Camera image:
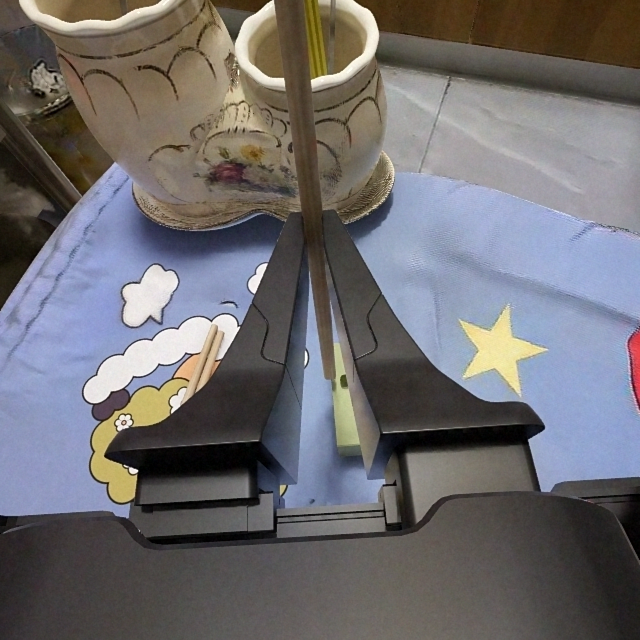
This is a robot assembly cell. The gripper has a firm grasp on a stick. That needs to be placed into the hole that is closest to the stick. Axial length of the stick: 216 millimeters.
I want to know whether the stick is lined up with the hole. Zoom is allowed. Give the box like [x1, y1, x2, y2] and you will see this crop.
[270, 340, 370, 440]
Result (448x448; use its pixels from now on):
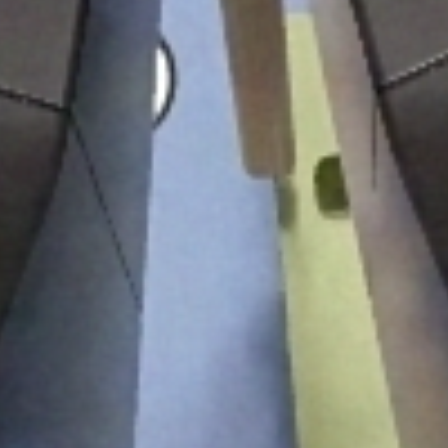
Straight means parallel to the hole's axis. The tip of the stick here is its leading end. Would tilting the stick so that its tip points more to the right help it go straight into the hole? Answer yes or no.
yes
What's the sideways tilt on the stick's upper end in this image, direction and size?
Right, 2°
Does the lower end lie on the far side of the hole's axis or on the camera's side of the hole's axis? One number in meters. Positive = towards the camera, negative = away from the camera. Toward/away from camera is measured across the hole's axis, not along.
-0.0018
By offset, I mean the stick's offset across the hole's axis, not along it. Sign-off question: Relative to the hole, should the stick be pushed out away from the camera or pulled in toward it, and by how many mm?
In toward the camera, 1.8 mm
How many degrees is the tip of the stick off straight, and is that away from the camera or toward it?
2°, toward the camera
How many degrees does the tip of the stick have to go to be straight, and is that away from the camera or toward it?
2°, away from the camera
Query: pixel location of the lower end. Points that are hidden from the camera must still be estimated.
(268, 155)
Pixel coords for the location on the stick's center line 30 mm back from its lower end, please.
(257, 53)
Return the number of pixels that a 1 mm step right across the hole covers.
8.2
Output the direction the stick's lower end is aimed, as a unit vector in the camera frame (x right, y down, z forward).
[0.06, 0.46, 0.89]
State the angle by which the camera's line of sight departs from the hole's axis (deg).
17°
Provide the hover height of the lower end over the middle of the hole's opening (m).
0.0110 m
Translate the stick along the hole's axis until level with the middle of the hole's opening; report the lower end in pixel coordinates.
(274, 183)
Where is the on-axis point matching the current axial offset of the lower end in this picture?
(346, 158)
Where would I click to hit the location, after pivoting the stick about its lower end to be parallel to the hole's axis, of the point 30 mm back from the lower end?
(250, 65)
